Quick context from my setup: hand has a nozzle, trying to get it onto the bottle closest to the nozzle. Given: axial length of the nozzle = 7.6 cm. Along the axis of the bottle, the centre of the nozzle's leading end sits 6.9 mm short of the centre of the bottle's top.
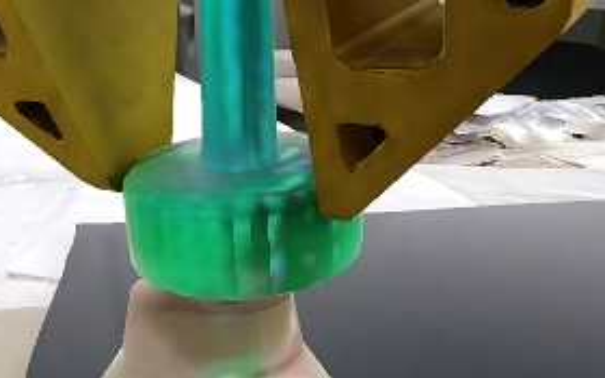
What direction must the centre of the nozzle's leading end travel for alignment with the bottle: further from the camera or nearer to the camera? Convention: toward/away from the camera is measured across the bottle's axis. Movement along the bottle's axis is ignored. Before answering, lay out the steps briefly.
Lower end at (246, 251), bottle at (211, 288)
Gap along the axis ≈ 6.9 mm
Pushed straight on, it lands at (246, 298)
Its miss has a component of 10.9 px nearer to the camera
Scale that way ≈ 2.36 px/mm
Offset = 10.9 / 2.36 = 4.6 mm
Final answer: Further
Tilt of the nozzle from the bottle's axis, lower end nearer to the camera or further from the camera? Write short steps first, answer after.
If it were straight, the nozzle would be seen about 73° from end-on
It's seen about 67° from end-on
Its tail end leans 73 - 67 = 6° nearer to the camera, so its lower end points further from the camera
Final answer: Further
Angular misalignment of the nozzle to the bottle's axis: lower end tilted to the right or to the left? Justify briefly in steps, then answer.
Lower end at (246, 251)
20 mm back along its center line: (235, 101)
If it were straight, that would be at (245, 97)
The difference has a component of 10.5 px to the left
At about 7.9 px/mm, that's 10.5 / 7.9 = 1.3 mm
Its tail end leans asin(1.3 / 20) = 4° that way, so its lower end points to the right
Final answer: Right
